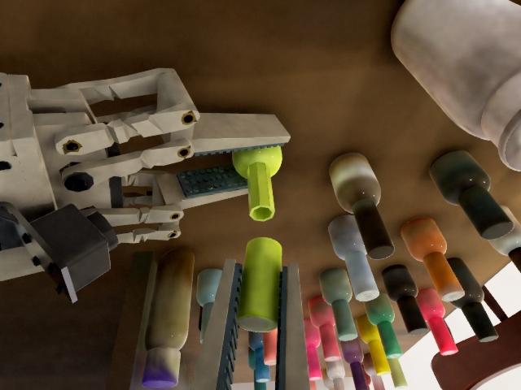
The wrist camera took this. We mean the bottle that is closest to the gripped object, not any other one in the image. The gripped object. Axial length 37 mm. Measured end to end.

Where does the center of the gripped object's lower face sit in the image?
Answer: [264, 247]

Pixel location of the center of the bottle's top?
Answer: [262, 213]

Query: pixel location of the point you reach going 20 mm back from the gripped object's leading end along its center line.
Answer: [260, 285]

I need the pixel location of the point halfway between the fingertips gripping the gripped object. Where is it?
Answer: [261, 280]

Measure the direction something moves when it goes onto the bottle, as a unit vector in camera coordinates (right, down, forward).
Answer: [-0.07, -0.72, 0.69]

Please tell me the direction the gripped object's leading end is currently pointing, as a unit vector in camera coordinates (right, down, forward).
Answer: [0.08, -0.71, 0.70]

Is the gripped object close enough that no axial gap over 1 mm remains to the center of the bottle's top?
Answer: No

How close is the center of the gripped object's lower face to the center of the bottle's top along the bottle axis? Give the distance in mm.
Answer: 18.0 mm

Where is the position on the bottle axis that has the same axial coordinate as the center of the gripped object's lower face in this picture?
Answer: [264, 242]

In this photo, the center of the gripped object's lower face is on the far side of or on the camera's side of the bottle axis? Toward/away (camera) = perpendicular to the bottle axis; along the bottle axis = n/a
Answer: Far side

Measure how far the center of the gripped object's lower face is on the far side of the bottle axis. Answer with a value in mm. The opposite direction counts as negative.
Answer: 3.4

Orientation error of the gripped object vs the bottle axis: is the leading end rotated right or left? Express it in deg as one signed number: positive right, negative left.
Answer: 9

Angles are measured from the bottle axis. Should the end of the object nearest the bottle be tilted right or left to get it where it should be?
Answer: left
